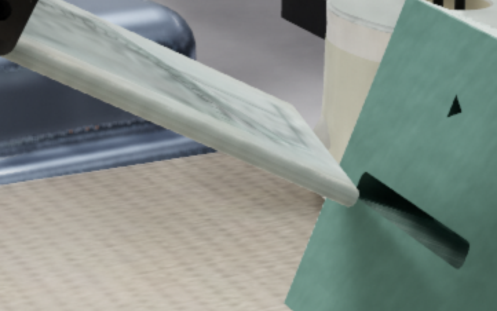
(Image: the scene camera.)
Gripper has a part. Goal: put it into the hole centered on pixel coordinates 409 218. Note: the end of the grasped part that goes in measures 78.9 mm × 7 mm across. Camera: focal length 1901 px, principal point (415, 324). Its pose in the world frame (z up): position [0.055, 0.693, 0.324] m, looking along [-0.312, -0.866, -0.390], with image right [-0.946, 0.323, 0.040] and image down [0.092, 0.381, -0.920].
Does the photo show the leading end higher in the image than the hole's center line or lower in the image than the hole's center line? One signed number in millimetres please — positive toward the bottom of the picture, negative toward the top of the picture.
-11.8
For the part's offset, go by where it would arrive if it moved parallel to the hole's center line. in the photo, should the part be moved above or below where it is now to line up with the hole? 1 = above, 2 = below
2
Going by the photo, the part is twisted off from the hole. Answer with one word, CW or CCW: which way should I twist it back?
CCW
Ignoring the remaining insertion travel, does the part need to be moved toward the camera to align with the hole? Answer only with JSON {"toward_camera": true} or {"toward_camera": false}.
{"toward_camera": true}
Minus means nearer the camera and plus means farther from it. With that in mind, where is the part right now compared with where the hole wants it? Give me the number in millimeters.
+23.3 mm
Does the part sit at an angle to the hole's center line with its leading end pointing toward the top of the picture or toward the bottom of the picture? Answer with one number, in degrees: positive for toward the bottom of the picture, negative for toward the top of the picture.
5.7
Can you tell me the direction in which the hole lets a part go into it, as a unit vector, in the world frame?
[-0.91, -0.13, -0.38]
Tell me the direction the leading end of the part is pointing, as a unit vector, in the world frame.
[-0.88, -0.08, -0.47]
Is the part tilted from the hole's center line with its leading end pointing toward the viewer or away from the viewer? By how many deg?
2.2 degrees toward
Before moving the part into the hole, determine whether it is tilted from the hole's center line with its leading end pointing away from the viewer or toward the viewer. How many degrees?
2.2 degrees toward
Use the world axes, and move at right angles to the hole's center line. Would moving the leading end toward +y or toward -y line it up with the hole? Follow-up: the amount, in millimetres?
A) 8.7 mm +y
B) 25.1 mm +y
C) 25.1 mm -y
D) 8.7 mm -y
B
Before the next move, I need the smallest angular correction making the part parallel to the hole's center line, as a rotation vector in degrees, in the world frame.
[-2, 5, 3]
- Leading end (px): (323, 155)
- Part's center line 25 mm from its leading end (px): (263, 128)
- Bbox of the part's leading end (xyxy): [286, 105, 363, 210]
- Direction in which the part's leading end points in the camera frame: [0.79, 0.32, 0.52]
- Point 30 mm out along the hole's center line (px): (338, 196)
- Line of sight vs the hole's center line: 57.6 degrees
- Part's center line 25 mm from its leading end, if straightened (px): (262, 136)
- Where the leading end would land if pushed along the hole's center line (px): (386, 175)
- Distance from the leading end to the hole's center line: 26.2 mm
